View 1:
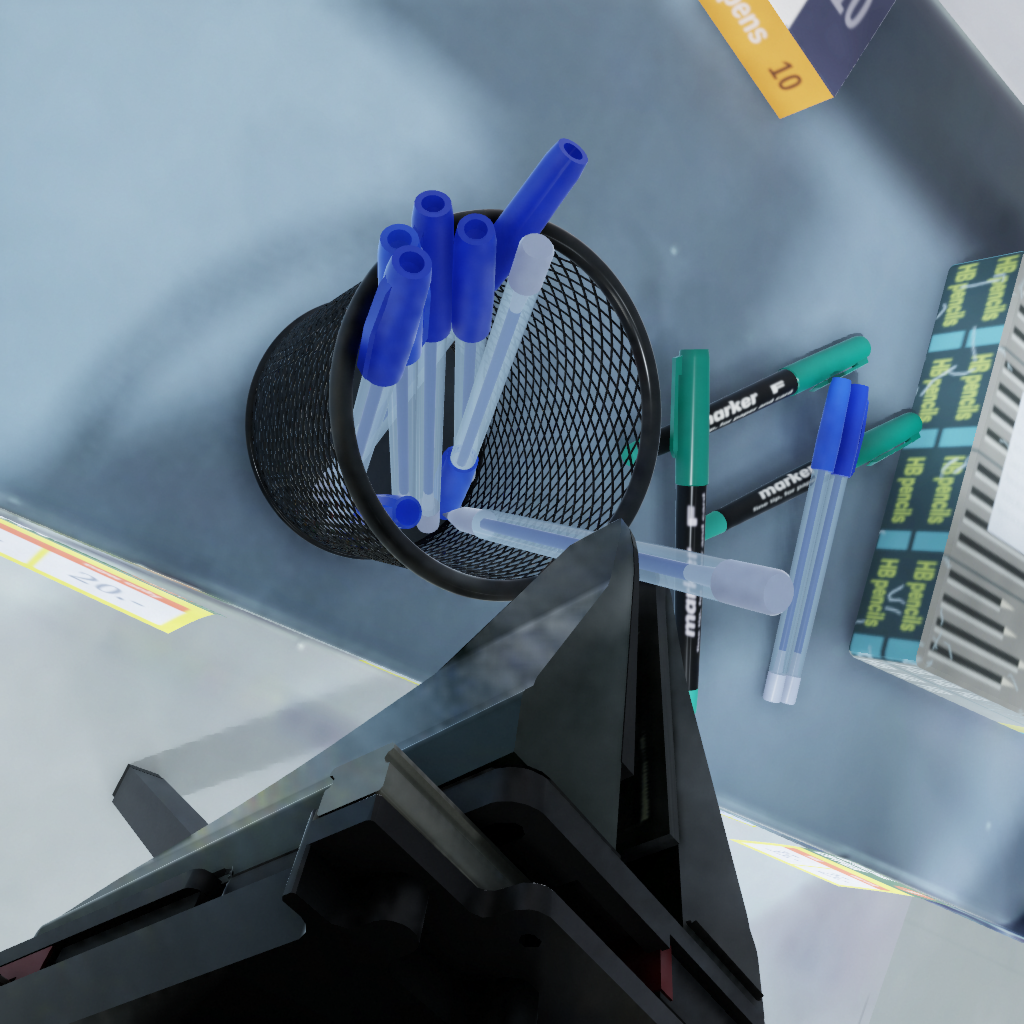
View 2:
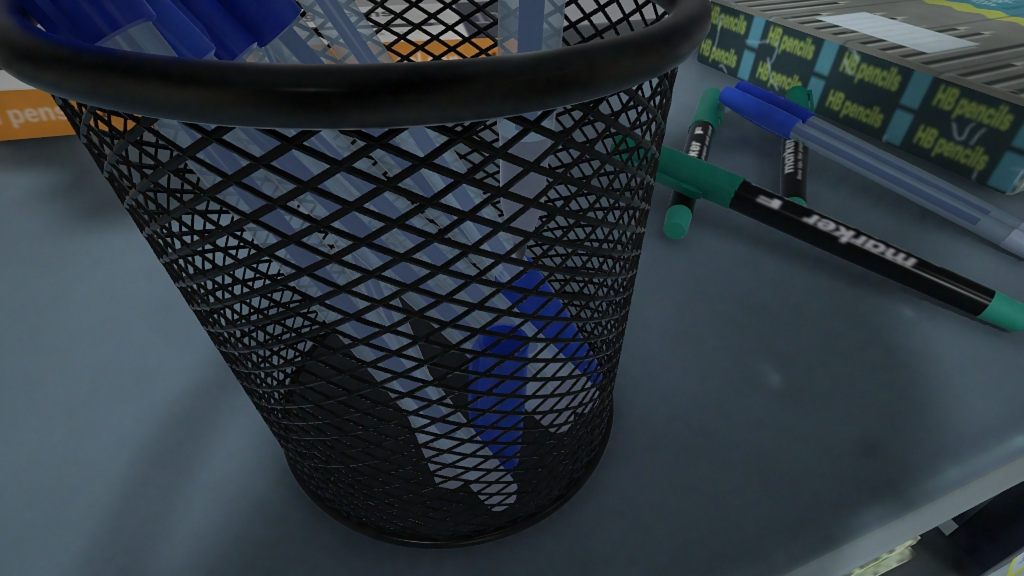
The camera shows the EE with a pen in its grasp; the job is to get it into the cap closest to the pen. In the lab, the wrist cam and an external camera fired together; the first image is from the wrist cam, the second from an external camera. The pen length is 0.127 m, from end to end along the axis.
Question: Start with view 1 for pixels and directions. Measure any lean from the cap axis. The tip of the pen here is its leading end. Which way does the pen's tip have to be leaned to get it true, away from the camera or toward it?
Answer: Toward
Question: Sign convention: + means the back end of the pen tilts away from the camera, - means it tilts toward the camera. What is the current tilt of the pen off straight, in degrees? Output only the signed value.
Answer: -4.3
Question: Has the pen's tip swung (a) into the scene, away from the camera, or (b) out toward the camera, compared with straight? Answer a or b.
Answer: a
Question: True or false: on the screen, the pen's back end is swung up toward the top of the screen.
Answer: False
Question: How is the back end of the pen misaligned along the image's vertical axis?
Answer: Tilted down
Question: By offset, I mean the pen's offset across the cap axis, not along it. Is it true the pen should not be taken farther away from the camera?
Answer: Yes
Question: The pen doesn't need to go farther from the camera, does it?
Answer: No, it doesn't.
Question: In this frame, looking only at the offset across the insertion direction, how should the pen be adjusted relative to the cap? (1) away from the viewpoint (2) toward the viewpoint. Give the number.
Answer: 2
